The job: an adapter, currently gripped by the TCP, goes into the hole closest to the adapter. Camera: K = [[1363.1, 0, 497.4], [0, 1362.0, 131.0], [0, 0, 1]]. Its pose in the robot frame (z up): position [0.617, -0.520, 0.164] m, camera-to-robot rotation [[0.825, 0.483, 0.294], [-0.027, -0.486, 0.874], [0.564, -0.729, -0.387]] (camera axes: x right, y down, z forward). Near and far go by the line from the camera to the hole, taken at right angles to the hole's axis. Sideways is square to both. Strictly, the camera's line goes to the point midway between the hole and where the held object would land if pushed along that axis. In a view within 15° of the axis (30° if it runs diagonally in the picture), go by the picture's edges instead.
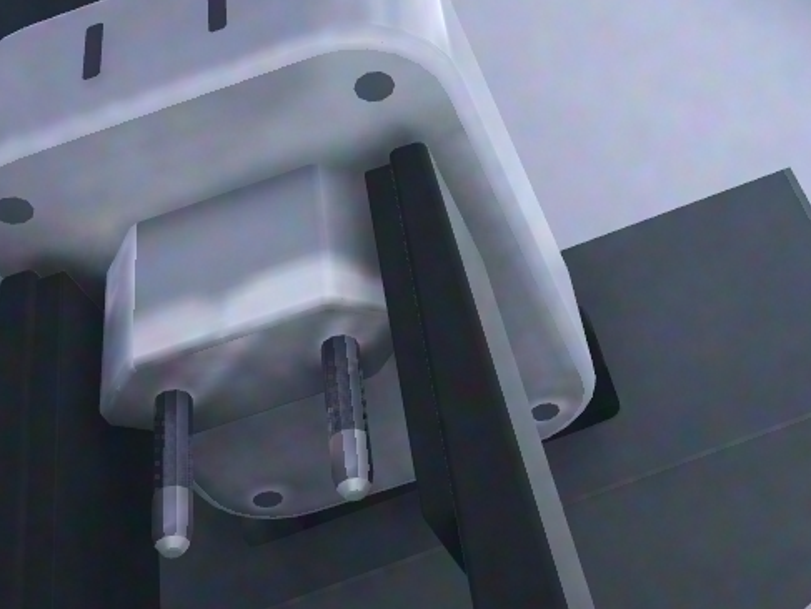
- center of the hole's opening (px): (419, 421)
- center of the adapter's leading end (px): (415, 423)
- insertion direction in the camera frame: [0.27, 0.66, 0.71]
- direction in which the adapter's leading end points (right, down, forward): [0.29, 0.65, 0.70]
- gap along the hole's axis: 3 mm
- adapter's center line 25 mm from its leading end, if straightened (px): (360, 333)
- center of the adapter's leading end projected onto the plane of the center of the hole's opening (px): (420, 432)
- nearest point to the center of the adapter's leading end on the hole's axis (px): (414, 412)

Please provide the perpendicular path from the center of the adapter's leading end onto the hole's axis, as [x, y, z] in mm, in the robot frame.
[-0.5, 1.9, 0.3]

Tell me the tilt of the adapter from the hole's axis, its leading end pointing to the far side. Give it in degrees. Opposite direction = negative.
-1

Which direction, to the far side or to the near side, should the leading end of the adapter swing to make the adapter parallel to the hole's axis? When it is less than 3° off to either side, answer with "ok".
ok

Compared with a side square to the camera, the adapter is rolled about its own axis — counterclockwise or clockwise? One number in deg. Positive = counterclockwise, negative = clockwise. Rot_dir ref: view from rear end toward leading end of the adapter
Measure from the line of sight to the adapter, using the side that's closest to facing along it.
-21

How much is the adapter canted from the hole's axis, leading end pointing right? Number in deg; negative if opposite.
1

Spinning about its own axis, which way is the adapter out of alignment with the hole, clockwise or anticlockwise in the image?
It's out clockwise.

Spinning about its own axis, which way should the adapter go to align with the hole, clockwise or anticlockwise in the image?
It should go anticlockwise.

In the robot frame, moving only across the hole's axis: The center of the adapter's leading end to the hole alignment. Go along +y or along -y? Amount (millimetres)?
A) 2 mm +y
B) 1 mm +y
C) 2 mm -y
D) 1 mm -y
A

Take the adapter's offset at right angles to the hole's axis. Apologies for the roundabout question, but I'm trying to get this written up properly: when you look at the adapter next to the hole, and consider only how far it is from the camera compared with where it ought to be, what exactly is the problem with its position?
It's too close to the camera

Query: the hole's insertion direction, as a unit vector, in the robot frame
[0.74, 0.29, -0.60]
